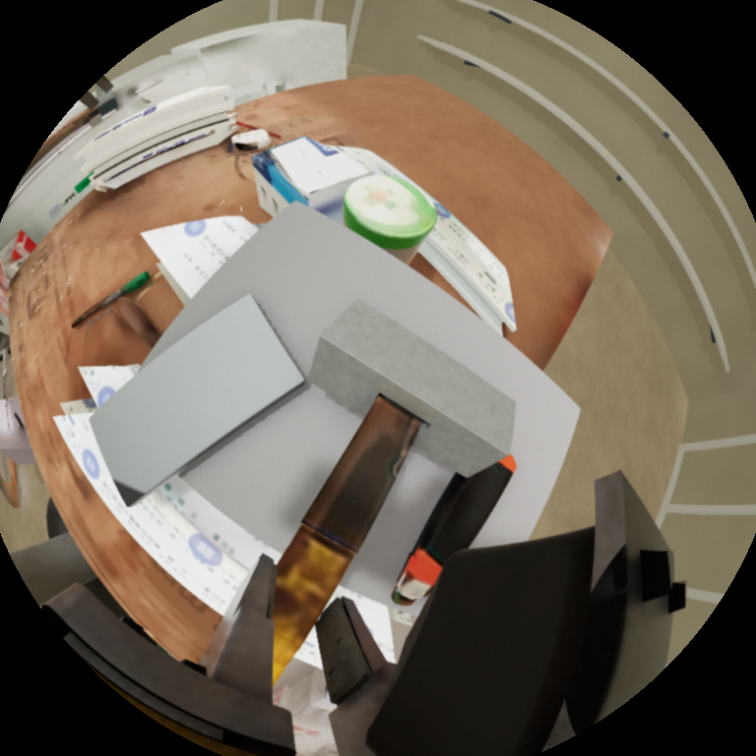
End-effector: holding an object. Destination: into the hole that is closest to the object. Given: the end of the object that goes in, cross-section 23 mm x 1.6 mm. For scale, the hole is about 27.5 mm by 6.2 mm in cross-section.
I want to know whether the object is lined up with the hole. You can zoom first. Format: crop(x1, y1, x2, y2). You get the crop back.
crop(270, 330, 520, 580)
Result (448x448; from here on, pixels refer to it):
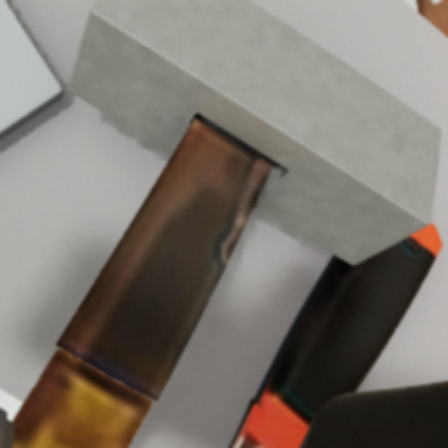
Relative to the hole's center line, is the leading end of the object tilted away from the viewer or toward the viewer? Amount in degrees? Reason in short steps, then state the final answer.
If it were straight, the object would be seen about 52° from end-on
It's seen about 56° from end-on
Its rear end leans 56 - 52 = 4° away from the viewer, so its leading end points toward the viewer
So: 4° toward
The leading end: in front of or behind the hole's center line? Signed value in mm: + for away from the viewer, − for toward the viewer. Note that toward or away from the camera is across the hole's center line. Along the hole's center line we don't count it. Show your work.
Leading end at (233, 143), hole at (238, 147)
Gap along the axis ≈ 0.8 mm
Pushed straight in, it lands at (234, 141)
Its miss has a component of 4.1 px toward the viewer
Scale that way ≈ 2.49 px/mm
Offset = 4.1 / 2.49 = 1.6 mm
So: -1.6
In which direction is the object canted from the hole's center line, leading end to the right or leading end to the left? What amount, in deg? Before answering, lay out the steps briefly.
Leading end at (233, 143)
50 mm back along its center line: (135, 322)
If it were straight, that would be at (141, 320)
The difference has a component of 4.1 px to the left
At about 5.03 px/mm, that's 4.1 / 5.03 = 0.8 mm
Its rear end leans asin(0.8 / 50) = 1° that way, so its leading end points to the right
So: 1° right
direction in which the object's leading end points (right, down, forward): [0.43, -0.67, 0.60]
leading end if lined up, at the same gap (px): (237, 149)
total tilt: 5°
